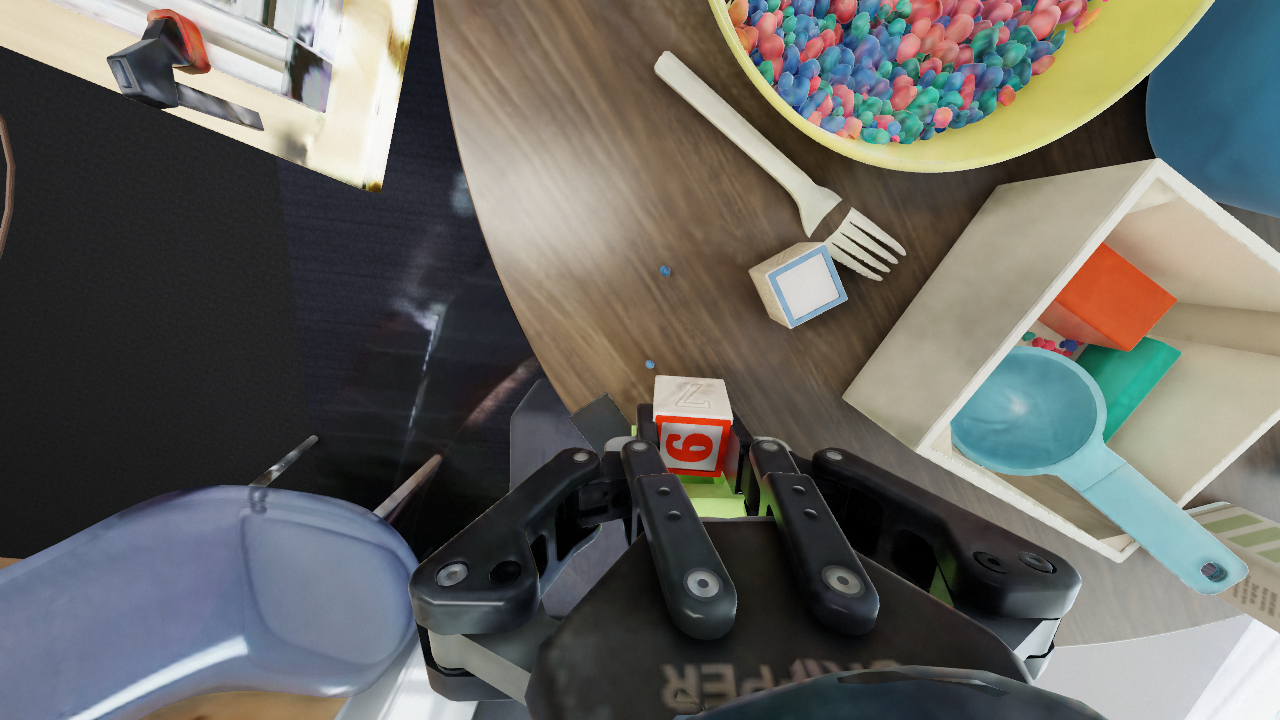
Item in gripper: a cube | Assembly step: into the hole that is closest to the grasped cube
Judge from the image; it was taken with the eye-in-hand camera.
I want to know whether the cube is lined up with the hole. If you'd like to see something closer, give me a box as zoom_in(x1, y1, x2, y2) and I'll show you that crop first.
zoom_in(630, 380, 760, 510)
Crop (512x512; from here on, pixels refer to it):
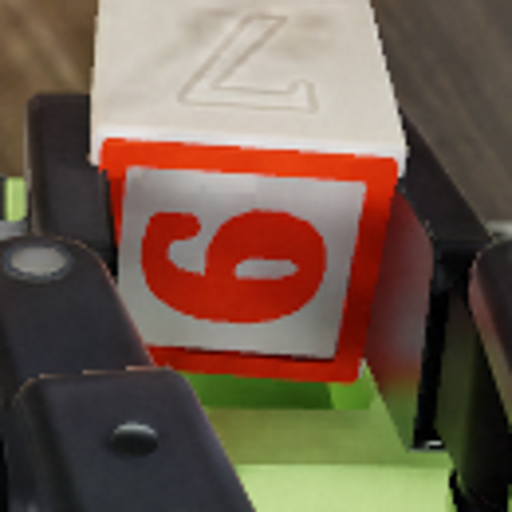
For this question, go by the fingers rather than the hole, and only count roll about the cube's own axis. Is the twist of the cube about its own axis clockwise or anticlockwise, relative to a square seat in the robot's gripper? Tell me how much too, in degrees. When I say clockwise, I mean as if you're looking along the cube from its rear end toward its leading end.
clockwise, 6°
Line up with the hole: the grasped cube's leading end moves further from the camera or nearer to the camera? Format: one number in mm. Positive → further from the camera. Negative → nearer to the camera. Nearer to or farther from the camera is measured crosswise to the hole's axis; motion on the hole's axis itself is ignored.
-1
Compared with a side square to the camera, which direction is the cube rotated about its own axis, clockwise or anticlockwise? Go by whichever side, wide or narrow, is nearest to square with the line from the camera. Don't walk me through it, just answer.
anticlockwise
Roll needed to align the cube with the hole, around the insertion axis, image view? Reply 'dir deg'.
ccw 4
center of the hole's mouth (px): (211, 303)
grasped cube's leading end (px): (212, 284)
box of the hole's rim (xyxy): [68, 212, 378, 410]
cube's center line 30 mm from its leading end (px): (239, 59)
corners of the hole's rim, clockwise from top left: (68, 212), (326, 217), (378, 410), (76, 405)
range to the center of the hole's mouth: 17.6 cm
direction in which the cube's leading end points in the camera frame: [-0.04, 0.89, 0.46]
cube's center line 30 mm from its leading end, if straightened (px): (236, 60)
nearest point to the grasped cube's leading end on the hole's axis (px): (213, 287)
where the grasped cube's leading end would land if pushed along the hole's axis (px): (211, 299)
